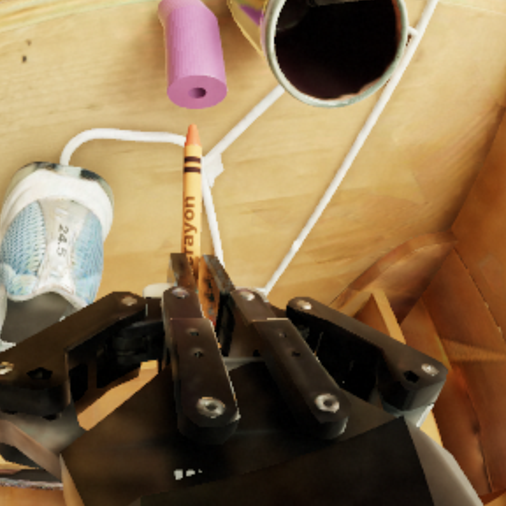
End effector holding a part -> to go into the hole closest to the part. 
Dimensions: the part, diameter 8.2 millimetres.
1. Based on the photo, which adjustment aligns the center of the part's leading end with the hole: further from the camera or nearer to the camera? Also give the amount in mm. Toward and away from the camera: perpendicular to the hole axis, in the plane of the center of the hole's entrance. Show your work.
Leading end at [192, 124], hole at [197, 93]
Gap along the axis ≈ 17.9 mm
Pushed straight in, it lands at [190, 93]
Its miss has a component of 0.0 px further from the camera
Scale that way ≈ 1.19 px/mm
Offset = 0.0 / 1.19 = 0.0 mm
Answer: 0.0 mm
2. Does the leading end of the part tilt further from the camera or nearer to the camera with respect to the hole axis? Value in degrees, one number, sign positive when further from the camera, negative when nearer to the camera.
-11
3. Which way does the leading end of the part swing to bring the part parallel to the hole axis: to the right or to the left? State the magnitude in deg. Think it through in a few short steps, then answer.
Leading end at [192, 124]
50 mm back along its center line: [191, 233]
If it were straight, that would be at [197, 229]
The difference has a component of 6.6 px to the left
At about 2.33 px/mm, that's 6.6 / 2.33 = 2.8 mm
Its rear end leans asin(2.8 / 50) = 3° that way, so its leading end points to the right
Answer: Left, 3 degrees
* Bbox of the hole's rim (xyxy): [187, 87, 206, 98]
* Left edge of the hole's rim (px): [187, 93]
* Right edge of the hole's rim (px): [206, 92]
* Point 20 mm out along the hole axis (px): [199, 128]
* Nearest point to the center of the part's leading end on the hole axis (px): [199, 124]
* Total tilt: 11 degrees
